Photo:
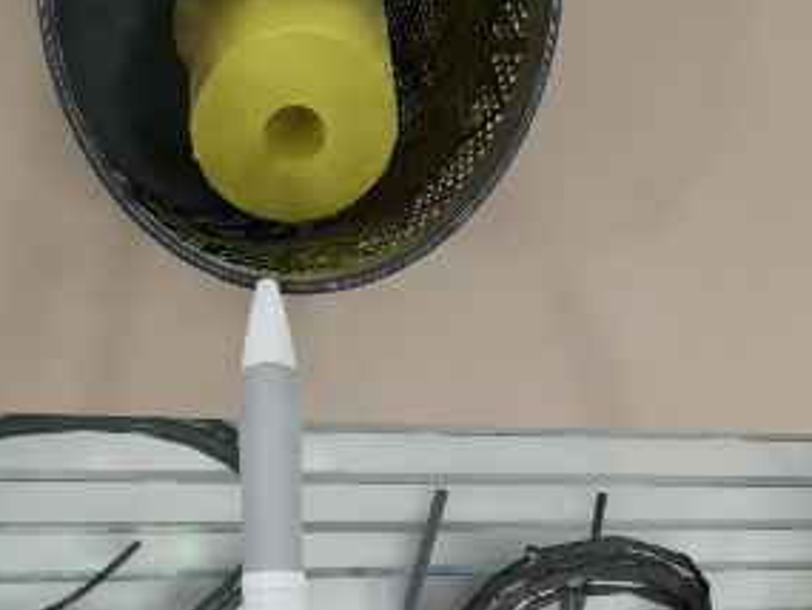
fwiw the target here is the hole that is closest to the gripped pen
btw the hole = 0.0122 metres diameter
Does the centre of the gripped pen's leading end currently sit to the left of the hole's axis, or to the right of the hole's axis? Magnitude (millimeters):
left, 6 mm
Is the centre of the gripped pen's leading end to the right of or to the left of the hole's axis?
left
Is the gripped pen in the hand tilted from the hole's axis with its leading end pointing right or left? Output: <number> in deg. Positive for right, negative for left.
+1
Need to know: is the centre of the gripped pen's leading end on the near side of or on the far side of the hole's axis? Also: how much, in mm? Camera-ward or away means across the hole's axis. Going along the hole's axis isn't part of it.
near side, 3 mm
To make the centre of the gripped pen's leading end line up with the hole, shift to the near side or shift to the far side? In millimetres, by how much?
far side, 3 mm
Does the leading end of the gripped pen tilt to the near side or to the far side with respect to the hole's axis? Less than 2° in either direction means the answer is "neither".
near side
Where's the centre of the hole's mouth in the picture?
(294, 135)
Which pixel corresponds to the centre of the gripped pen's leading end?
(267, 282)
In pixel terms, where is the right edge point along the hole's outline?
(326, 133)
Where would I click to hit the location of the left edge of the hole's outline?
(262, 137)
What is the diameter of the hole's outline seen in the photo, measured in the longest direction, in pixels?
63 px
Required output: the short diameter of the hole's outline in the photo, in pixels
58 px
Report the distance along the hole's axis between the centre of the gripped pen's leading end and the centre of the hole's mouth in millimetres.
41 mm
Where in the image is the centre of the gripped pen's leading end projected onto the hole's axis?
(303, 293)
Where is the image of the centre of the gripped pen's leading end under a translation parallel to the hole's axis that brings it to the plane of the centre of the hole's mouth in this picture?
(261, 123)
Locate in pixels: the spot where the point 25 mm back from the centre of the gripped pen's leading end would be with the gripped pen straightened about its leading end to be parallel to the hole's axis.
(271, 397)
